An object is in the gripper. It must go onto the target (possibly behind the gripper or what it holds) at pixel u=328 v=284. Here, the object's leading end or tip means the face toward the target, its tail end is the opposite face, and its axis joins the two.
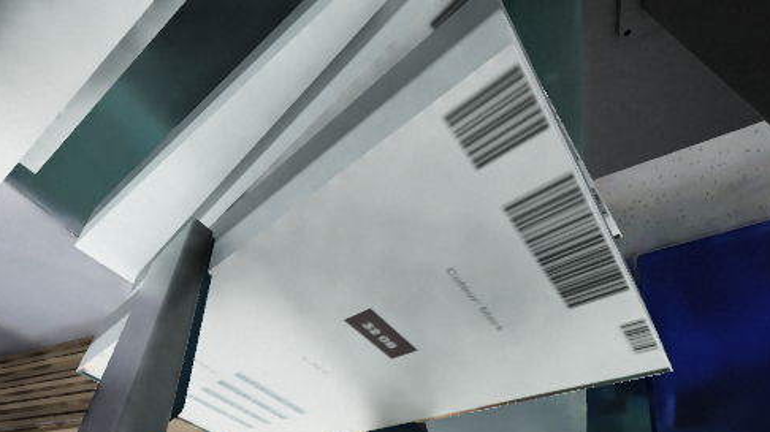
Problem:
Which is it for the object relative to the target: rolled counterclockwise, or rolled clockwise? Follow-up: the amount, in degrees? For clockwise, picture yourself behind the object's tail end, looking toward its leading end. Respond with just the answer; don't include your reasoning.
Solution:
2 degrees clockwise
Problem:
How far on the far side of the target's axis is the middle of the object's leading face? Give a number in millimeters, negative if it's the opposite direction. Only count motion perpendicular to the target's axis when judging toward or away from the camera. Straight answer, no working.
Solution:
-2
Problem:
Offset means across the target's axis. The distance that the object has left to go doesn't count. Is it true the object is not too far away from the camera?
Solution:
Yes
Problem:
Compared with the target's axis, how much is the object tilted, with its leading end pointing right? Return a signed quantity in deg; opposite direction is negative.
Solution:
6
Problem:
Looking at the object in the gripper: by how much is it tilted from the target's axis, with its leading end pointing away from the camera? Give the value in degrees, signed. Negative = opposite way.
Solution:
1
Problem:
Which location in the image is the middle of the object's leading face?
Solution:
[318, 309]
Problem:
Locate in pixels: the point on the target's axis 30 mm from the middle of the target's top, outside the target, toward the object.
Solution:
[327, 357]
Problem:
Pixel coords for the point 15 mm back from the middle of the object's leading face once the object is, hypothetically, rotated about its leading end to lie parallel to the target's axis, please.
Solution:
[317, 347]
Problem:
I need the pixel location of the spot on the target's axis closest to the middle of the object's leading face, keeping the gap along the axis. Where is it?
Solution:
[327, 313]
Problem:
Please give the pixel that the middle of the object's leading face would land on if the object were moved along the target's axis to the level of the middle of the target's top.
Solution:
[319, 281]
